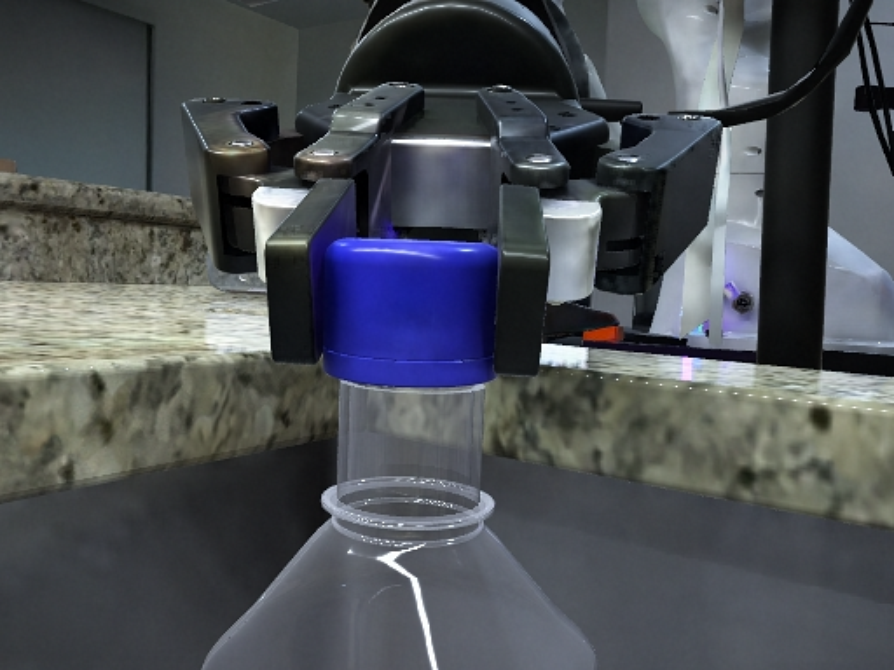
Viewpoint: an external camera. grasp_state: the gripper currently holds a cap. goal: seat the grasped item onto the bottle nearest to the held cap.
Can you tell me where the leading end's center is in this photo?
(411, 371)
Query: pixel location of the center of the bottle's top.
(412, 382)
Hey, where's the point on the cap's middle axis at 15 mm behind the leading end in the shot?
(414, 283)
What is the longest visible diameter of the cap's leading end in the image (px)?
176
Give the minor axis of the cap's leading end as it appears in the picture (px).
31
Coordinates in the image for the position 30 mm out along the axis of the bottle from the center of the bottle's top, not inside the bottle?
(421, 209)
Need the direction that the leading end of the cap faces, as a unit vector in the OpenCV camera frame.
[-0.04, 0.99, 0.13]
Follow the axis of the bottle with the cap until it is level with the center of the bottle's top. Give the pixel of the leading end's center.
(410, 384)
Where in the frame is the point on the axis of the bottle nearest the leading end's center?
(413, 369)
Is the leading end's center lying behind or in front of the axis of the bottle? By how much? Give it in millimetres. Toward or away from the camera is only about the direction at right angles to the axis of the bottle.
Hard to tell from this view: probably between 5 mm in front and 5 mm behind. A closer look or another angle would help.
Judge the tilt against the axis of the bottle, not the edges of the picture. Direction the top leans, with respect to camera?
Toward the camera.
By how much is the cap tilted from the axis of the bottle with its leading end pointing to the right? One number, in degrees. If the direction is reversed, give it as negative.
0.8
